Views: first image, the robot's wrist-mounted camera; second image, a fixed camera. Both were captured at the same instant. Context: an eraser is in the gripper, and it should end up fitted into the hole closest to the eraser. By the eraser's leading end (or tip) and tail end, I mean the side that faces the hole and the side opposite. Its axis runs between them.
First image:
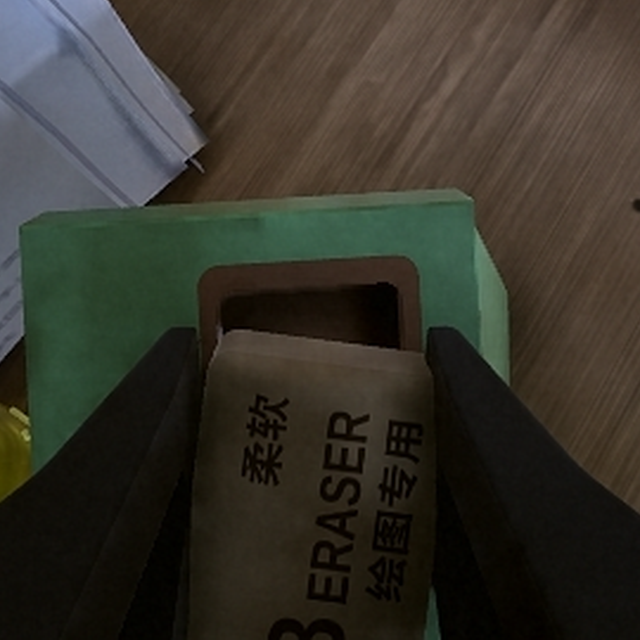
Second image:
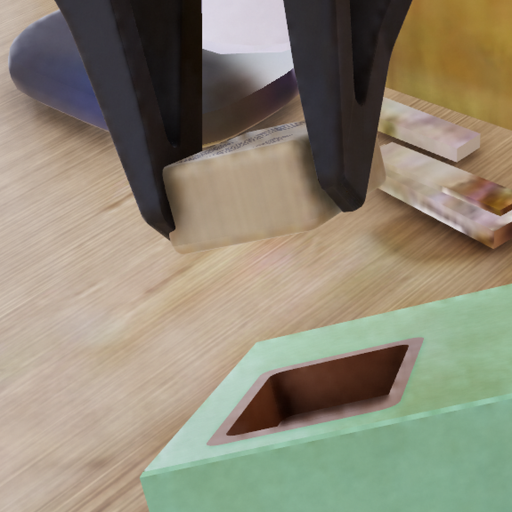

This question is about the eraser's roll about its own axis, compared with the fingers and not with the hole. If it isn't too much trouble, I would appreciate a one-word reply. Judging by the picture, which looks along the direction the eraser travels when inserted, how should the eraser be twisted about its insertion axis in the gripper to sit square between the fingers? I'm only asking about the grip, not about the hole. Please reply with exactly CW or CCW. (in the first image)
CCW

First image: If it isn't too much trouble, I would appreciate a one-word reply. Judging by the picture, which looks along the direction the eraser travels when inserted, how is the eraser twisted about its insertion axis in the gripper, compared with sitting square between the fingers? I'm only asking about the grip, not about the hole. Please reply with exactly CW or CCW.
CW

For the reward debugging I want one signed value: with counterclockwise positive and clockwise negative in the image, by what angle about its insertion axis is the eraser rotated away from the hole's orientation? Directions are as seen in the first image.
-10°

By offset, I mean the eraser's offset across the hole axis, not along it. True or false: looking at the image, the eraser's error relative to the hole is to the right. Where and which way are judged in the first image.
False

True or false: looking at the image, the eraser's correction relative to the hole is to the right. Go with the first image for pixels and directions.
True

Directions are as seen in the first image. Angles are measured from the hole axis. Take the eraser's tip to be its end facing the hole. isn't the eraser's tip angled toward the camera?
no

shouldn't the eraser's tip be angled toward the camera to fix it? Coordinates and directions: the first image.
yes
